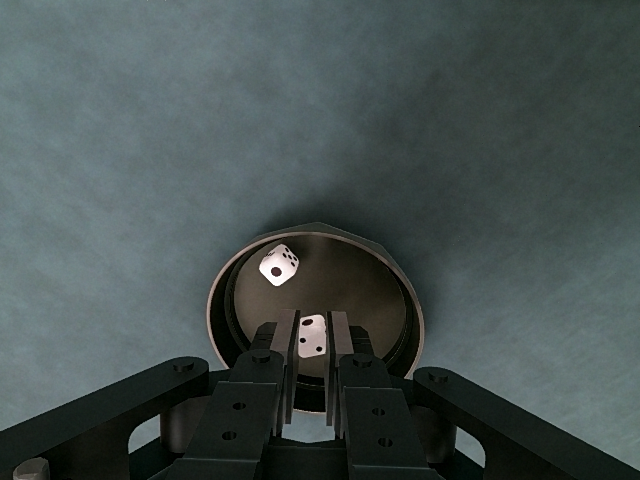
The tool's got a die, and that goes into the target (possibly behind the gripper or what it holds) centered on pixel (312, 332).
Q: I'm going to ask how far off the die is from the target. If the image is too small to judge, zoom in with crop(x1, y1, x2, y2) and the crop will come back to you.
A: crop(140, 110, 510, 480)
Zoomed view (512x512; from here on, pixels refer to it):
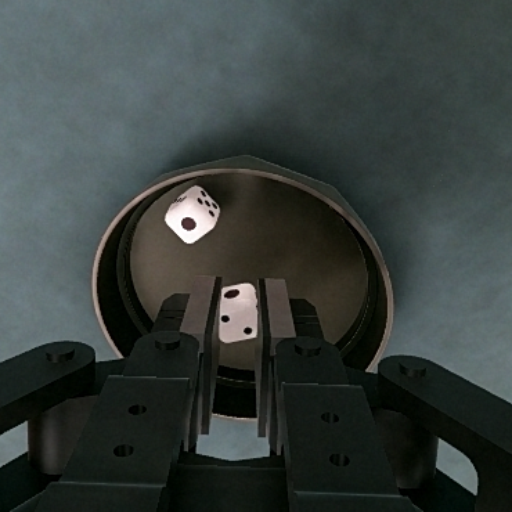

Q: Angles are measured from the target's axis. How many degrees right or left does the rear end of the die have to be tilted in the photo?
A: 6° left.

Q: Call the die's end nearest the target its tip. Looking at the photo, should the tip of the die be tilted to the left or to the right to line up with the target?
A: To the right.

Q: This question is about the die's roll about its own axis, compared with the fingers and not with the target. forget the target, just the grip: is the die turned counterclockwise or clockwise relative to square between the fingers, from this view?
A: counterclockwise

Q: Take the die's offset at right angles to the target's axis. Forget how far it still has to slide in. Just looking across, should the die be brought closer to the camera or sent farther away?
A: farther away

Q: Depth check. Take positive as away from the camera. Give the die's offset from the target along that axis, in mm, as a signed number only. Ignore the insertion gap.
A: -5.8

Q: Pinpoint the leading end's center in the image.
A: [237, 300]

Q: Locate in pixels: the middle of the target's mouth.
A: [238, 307]

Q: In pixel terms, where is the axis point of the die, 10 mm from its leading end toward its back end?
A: [236, 322]

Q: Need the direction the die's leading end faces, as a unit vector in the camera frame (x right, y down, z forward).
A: [0.00, -0.35, 0.94]

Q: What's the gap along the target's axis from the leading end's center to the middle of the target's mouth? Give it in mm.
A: 5.0 mm

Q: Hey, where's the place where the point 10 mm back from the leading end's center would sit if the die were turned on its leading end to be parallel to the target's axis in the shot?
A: [231, 324]

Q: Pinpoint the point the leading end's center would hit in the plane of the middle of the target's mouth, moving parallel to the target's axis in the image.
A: [240, 290]
